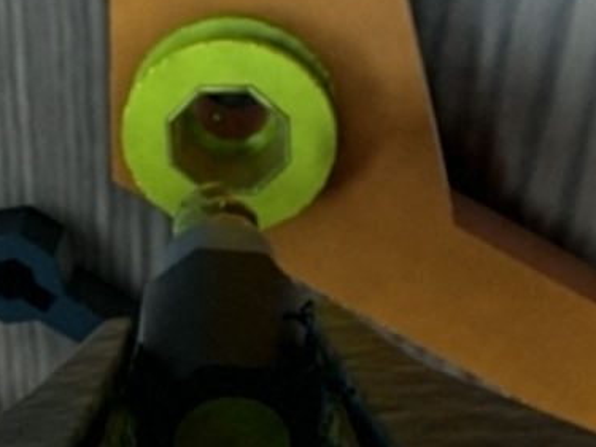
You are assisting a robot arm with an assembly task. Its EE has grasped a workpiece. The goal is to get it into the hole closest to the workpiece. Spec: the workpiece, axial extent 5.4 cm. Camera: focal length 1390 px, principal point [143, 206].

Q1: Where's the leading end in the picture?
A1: [215, 216]
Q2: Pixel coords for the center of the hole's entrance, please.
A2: [228, 142]
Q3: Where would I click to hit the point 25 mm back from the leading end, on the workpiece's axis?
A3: [221, 308]
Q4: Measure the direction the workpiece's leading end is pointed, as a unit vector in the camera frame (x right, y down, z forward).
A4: [0.01, -0.46, 0.89]
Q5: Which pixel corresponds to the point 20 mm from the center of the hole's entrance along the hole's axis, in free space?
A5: [218, 205]
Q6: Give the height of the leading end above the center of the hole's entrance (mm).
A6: 23
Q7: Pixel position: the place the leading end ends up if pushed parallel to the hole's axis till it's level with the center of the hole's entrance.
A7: [227, 142]
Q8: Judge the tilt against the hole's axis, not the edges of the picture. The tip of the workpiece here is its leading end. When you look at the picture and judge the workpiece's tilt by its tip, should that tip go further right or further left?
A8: The tip should go further right.
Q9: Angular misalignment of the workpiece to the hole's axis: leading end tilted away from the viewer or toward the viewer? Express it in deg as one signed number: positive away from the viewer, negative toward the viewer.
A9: +3
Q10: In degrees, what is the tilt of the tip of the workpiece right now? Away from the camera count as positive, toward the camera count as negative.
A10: +3°
